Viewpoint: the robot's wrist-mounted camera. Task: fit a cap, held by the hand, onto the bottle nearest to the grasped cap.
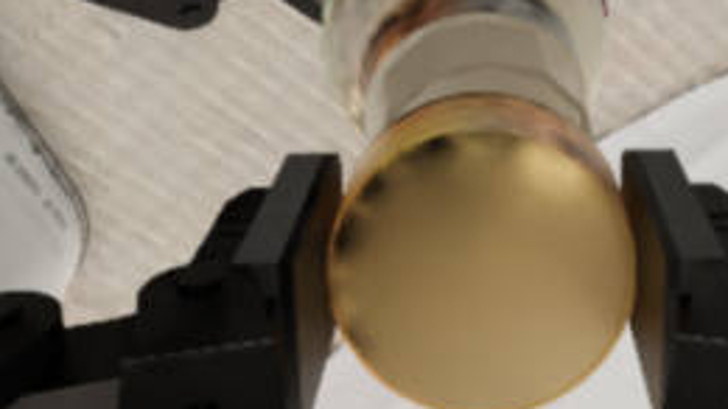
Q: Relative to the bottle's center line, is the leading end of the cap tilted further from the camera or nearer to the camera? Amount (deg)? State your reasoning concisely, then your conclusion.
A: If it were straight, the cap would be seen about 37° from end-on
It's seen about 22° from end-on
Its tail end leans 37 - 22 = 15° nearer to the camera, so its leading end points further from the camera
=> 15° further
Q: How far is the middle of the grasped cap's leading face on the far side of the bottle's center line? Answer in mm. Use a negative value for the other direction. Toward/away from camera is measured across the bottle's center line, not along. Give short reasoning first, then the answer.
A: Leading end at (482, 226), bottle at (485, 159)
Gap along the axis ≈ 14.6 mm
Pushed straight on, it lands at (473, 170)
Its miss has a component of 9.0 px further from the camera
Scale that way ≈ 5.38 px/mm
Offset = 9.0 / 5.38 = 1.7 mm
=> 1.7
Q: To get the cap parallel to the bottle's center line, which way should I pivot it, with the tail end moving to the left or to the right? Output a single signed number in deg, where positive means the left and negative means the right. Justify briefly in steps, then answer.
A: Leading end at (482, 226)
10 mm back along its center line: (482, 255)
If it were straight, that would be at (489, 270)
The difference has a component of 5.0 px to the left
At about 7.37 px/mm, that's 5.0 / 7.37 = 0.7 mm
Its tail end leans asin(0.7 / 10) = 4° that way, so its leading end points to the right
=> -4
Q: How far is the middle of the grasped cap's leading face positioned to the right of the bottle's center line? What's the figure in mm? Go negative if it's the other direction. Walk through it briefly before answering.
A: Leading end at (482, 226), bottle at (485, 159)
Gap along the axis ≈ 14.6 mm
Pushed straight on, it lands at (473, 170)
Its miss has a component of 13.3 px to the left
Scale that way ≈ 6.44 px/mm
Offset = 13.3 / 6.44 = 2.1 mm
=> -2.1
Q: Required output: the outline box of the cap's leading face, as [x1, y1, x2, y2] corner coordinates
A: [341, 90, 623, 355]
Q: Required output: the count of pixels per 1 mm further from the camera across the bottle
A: 5.4
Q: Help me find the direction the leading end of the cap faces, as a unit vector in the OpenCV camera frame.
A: [0.00, -0.22, 0.98]
